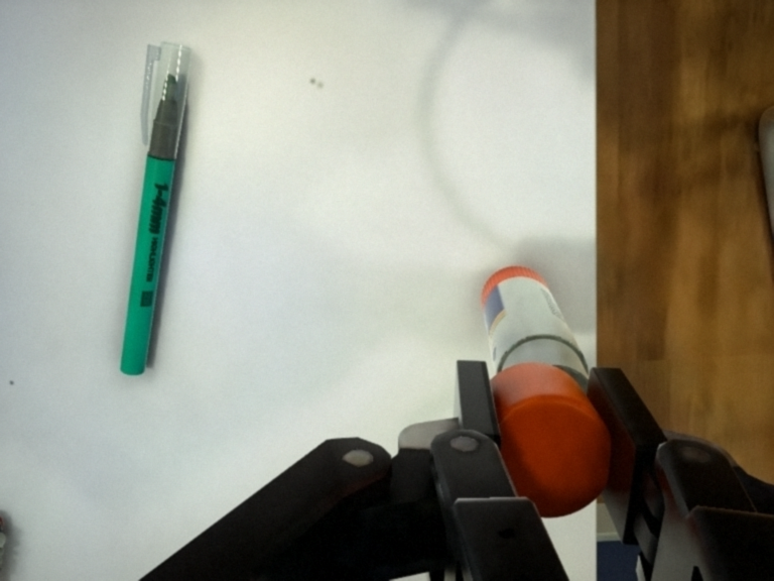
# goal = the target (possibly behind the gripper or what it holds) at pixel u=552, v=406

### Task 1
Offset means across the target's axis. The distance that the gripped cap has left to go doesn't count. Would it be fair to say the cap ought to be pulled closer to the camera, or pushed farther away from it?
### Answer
pushed
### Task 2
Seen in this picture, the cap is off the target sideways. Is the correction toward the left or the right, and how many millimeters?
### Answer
Toward the right, 6 mm
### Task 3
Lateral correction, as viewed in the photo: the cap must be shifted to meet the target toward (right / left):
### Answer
Right
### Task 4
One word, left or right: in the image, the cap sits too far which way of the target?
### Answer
left
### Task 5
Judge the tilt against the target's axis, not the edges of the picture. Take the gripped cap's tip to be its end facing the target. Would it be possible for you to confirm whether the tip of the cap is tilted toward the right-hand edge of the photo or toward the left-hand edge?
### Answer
It is tilted toward the left-hand edge.
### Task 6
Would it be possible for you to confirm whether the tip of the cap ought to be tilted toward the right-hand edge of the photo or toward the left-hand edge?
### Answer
It ought to be tilted toward the right-hand edge.
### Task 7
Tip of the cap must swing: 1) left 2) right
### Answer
2
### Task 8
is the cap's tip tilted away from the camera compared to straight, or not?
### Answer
yes
